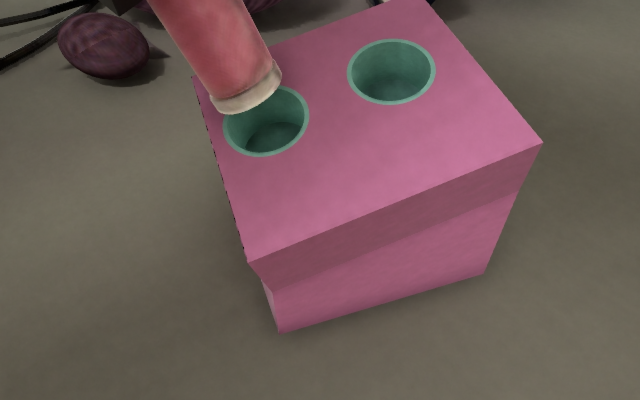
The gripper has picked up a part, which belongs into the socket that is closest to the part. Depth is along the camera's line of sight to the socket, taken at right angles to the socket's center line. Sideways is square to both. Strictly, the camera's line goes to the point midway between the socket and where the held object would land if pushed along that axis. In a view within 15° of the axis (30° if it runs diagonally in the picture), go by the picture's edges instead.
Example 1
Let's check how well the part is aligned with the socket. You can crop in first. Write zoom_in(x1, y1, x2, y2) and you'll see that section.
zoom_in(140, 0, 360, 220)
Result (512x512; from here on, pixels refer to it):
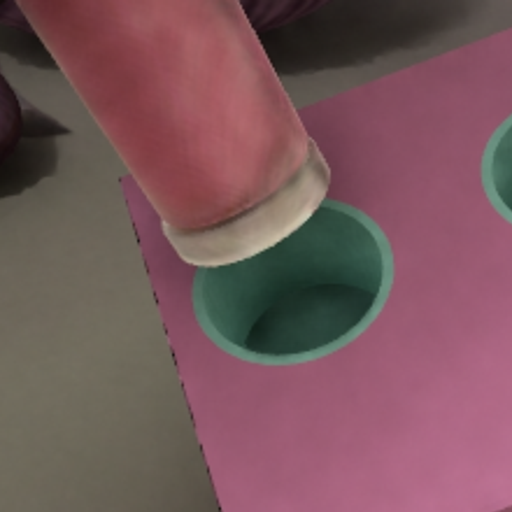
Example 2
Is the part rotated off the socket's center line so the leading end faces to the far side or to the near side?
near side
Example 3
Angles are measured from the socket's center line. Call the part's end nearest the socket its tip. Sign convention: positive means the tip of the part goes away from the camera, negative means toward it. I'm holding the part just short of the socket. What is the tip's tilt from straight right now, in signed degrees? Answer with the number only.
-21
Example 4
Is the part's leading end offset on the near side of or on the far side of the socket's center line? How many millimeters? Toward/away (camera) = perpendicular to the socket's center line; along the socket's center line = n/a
6.0 mm to the far side
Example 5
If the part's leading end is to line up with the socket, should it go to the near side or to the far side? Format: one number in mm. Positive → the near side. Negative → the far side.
6.0
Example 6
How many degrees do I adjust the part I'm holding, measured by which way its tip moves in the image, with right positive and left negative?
-8°
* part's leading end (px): (255, 213)
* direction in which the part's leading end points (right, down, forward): [0.39, 0.67, 0.64]
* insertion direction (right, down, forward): [0.15, 0.48, 0.87]
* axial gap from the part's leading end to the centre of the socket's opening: 6.0 mm
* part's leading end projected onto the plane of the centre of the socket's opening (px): (268, 246)
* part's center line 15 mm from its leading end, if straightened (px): (214, 114)
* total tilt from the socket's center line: 22 deg
